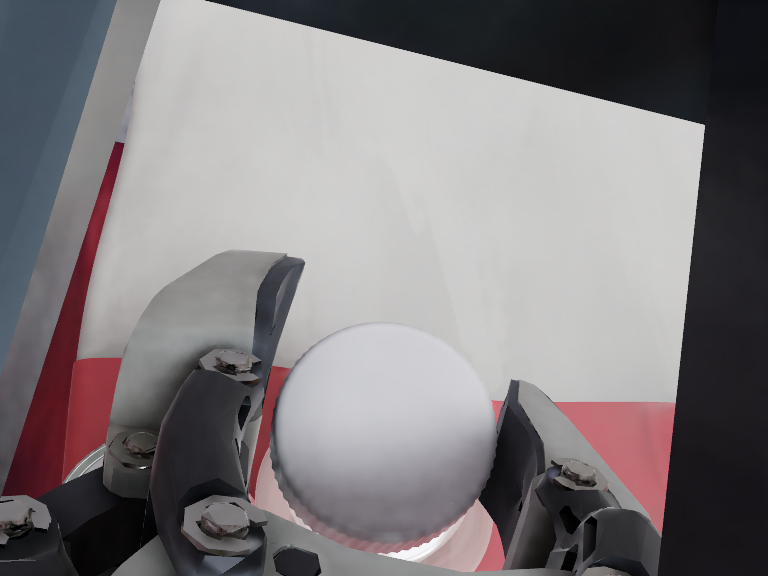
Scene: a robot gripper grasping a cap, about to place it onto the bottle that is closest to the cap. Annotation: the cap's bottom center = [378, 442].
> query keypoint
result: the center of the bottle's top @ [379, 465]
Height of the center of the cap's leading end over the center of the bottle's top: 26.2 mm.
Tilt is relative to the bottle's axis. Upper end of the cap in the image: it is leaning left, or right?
right
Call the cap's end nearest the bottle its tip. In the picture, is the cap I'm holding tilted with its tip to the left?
Yes
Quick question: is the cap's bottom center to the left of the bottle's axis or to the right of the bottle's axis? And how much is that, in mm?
Left, 0.8 mm
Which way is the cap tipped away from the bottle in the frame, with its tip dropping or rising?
dropping
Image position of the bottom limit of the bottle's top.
[379, 563]
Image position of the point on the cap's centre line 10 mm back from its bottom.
[385, 429]
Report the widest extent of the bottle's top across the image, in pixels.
189 px
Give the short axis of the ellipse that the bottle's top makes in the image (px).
184 px
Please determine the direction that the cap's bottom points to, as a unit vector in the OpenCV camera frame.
[-0.13, 0.39, 0.91]
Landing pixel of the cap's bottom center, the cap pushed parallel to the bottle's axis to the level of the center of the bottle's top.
[375, 465]
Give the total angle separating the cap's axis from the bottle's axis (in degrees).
6°
